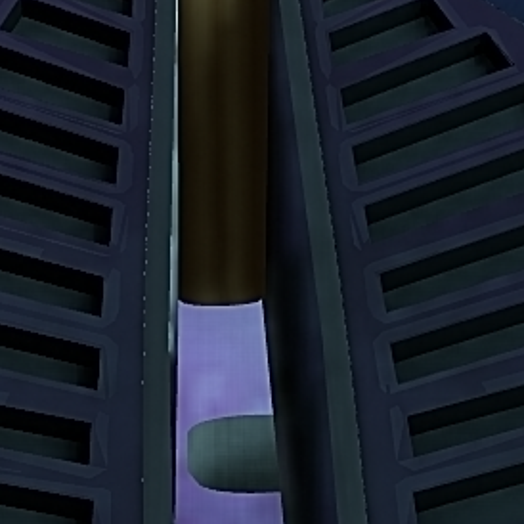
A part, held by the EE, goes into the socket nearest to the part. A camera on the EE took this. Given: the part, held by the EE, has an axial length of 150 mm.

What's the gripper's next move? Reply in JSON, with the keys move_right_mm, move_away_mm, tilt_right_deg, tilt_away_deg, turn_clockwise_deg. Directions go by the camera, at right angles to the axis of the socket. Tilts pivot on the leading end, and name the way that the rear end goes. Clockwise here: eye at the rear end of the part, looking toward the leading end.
{"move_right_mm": 2.9, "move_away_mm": -0.4, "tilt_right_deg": 0, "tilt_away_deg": -4, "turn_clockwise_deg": 0}
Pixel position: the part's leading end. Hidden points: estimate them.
x=220, y=294
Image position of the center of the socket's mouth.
x=263, y=452
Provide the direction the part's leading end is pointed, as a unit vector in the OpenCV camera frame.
[-0.04, 0.93, 0.36]
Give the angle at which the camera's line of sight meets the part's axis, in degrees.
59 degrees
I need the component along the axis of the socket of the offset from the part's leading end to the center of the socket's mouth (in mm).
12.6 mm
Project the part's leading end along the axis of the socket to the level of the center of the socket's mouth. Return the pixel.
x=220, y=448
